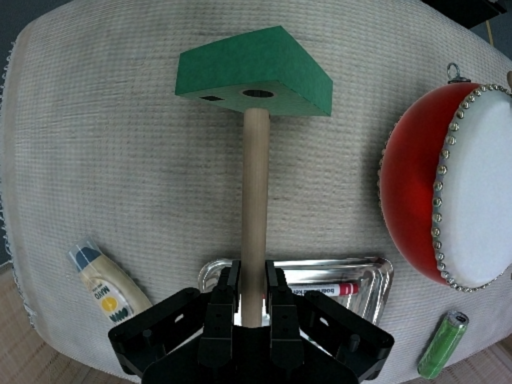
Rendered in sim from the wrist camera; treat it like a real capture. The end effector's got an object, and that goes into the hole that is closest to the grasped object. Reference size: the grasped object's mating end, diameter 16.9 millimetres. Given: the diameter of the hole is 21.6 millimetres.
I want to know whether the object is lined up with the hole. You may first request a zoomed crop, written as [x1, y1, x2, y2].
[190, 70, 340, 220]
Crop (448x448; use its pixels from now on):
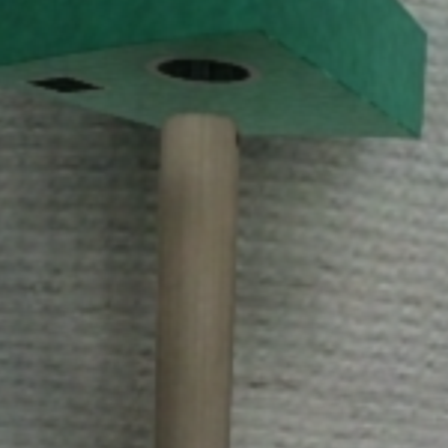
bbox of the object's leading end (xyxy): [162, 110, 239, 124]
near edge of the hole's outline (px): (204, 59)
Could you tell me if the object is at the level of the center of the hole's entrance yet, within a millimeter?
no
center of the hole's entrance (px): (203, 71)
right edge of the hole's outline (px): (250, 75)
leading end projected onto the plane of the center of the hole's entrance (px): (205, 61)
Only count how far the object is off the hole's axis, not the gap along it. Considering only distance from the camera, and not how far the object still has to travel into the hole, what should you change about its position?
Move it farther from the camera
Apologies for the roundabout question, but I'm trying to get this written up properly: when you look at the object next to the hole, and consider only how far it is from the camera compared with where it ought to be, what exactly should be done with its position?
Move it farther from the camera
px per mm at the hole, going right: 4.4
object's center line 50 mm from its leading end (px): (194, 347)
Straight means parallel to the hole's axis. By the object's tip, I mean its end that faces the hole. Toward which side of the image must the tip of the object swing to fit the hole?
Right
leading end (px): (200, 117)
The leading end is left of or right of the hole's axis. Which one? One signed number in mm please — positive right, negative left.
0.3
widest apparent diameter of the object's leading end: 76 px
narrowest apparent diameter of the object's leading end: 13 px
